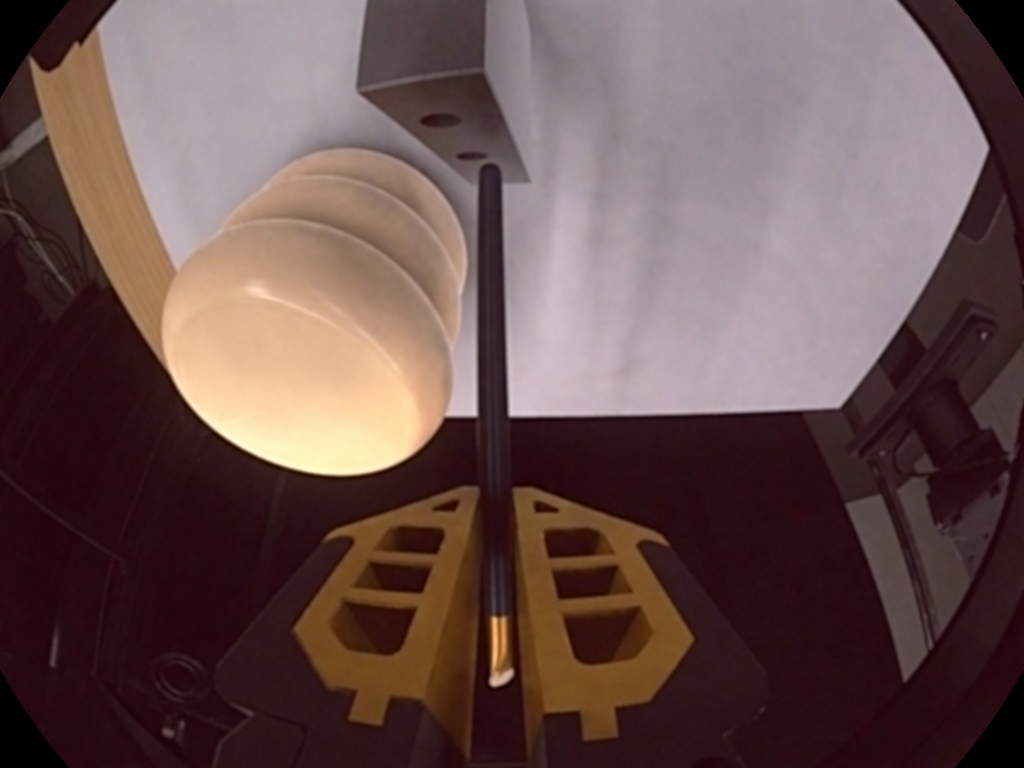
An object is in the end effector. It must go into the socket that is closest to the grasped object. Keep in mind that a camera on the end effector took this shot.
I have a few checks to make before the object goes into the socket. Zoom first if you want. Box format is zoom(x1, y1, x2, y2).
zoom(410, 120, 610, 320)
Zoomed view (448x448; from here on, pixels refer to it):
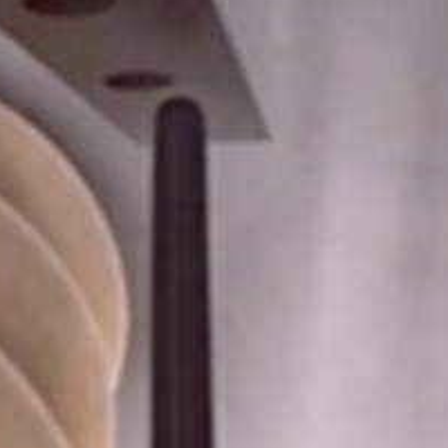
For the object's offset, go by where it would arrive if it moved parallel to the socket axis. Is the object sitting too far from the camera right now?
No
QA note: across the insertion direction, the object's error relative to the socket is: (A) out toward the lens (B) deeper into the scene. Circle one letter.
A
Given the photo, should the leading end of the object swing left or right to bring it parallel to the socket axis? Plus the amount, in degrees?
0°
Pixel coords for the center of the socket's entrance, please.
[138, 81]
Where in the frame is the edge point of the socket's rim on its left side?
[102, 82]
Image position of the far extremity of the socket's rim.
[139, 90]
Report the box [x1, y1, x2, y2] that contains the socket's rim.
[102, 71, 174, 90]
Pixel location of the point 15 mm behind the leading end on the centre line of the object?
[180, 271]
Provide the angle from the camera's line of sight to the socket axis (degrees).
74°
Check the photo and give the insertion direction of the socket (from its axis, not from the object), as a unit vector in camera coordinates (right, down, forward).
[0.00, -0.96, -0.27]
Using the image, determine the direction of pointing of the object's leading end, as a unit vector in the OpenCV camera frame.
[0.00, -0.95, -0.32]
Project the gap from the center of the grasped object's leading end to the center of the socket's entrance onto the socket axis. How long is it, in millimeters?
3 mm
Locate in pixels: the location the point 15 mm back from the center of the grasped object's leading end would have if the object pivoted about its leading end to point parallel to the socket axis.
[179, 270]
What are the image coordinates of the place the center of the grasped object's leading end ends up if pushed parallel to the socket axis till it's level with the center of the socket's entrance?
[179, 60]
